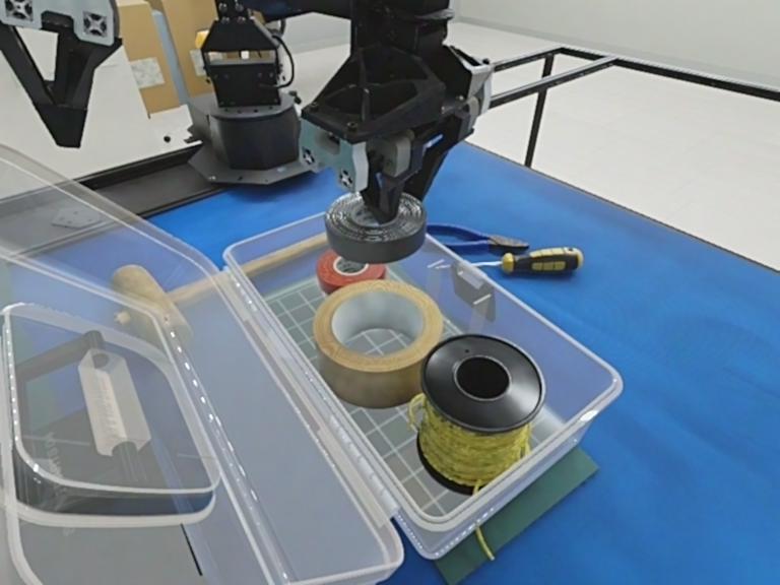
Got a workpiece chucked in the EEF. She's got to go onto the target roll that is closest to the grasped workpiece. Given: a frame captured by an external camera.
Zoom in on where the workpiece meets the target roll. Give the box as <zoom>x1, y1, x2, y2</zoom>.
<zoom>250, 160, 510, 420</zoom>
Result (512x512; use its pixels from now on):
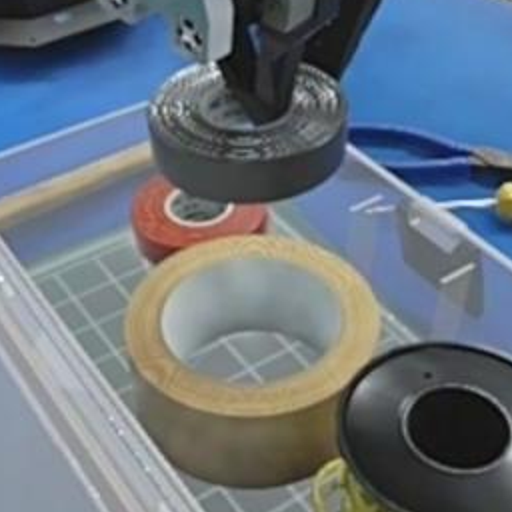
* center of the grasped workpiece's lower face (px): (249, 146)
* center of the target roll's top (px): (251, 315)
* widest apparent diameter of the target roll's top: 257 px
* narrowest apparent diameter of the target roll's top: 181 px
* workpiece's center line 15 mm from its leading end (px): (247, 113)
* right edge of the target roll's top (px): (379, 311)
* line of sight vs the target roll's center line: 45°
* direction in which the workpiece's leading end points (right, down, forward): [0.02, 0.75, 0.66]
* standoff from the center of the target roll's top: 75 mm
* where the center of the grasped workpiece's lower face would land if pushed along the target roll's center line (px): (253, 286)
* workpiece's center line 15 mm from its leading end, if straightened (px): (248, 113)
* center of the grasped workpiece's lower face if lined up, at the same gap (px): (246, 173)

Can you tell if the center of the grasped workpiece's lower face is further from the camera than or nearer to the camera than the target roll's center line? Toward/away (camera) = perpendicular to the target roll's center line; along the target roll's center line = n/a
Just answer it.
further

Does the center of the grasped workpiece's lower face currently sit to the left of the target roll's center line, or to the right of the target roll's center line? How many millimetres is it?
right, 1 mm

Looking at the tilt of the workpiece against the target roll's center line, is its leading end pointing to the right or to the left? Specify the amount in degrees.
right, 1°

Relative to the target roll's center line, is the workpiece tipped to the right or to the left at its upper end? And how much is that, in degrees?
left, 1°
